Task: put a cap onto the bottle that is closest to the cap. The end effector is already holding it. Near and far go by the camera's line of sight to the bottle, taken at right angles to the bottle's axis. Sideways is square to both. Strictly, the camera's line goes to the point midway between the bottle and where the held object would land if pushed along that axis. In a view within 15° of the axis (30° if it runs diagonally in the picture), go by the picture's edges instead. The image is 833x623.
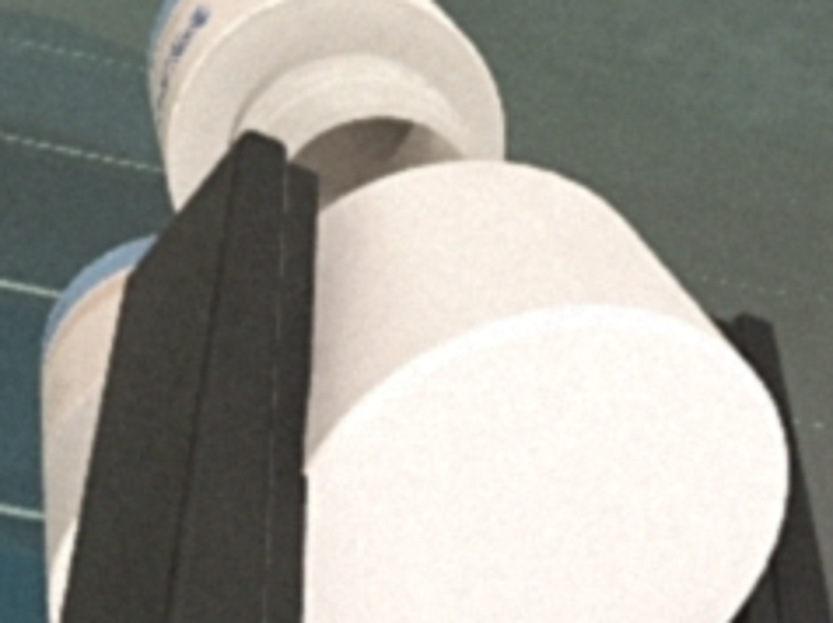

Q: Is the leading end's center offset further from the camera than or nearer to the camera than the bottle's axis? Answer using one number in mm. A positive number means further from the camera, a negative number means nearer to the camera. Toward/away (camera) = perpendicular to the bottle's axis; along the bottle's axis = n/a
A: 0.6
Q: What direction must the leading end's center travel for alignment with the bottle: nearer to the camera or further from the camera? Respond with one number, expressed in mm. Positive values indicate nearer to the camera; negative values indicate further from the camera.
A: 0.6
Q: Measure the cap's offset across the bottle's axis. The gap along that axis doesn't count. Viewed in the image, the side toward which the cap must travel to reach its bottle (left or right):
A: Right
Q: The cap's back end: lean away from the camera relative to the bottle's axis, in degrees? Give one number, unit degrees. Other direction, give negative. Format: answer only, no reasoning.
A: 6.3
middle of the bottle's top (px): [375, 222]
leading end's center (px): [446, 372]
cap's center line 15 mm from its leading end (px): [498, 466]
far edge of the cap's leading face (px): [530, 528]
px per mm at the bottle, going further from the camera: 8.8
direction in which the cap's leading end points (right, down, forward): [-0.28, -0.32, 0.90]
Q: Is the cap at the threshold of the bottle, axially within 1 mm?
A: no
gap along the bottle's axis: 35.3 mm
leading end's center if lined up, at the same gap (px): [450, 363]
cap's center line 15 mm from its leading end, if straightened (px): [489, 452]
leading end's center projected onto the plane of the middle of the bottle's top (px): [372, 230]
